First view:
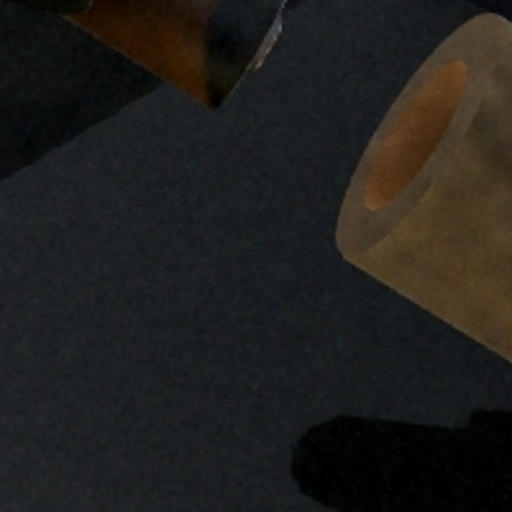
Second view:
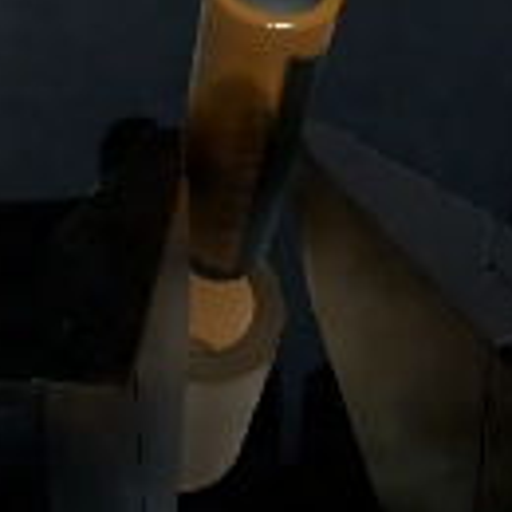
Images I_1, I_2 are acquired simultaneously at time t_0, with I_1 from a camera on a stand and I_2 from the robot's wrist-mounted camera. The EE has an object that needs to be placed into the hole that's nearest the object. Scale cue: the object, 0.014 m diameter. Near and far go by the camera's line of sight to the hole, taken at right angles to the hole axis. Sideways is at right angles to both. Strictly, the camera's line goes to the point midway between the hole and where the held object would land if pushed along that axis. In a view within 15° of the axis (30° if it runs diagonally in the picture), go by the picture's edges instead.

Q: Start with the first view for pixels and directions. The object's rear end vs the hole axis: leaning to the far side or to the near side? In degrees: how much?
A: Far side, 2°
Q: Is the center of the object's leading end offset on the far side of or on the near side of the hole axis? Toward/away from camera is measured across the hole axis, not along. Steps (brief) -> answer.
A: The first view: leading end at [268, 47], hole at [413, 135]
The second view: leading end at [216, 241], hole at [204, 299]
Let g be the gap along the axis, d the offset away from the first view's camera, and s the offset downward in the first view
s ≈ 0.8 mm
In the first view it looks 14.3 mm out along the axis: 0.96 g + 0.28 d = 14.3
In the second view it looks 7.9 mm out along the axis: 0.44 g + 0.79 d + 0.43 s = 7.9
Solving: g = 14.5 mm, d = 1.5 mm
=> Far side
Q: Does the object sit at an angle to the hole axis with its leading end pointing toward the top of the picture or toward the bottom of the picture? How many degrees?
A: Up, 1°
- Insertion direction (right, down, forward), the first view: [0.80, 0.44, 0.40]
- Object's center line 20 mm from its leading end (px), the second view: [235, 156]
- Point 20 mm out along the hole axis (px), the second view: [218, 232]
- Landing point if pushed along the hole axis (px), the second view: [206, 289]
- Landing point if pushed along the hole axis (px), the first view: [404, 141]
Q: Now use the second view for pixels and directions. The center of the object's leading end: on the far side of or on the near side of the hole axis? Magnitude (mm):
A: Far side, 1.8 mm
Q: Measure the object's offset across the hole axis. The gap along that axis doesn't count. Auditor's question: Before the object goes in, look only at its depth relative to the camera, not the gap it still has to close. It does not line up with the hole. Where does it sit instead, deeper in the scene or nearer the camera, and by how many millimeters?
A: Deeper in the scene, 1.8 mm
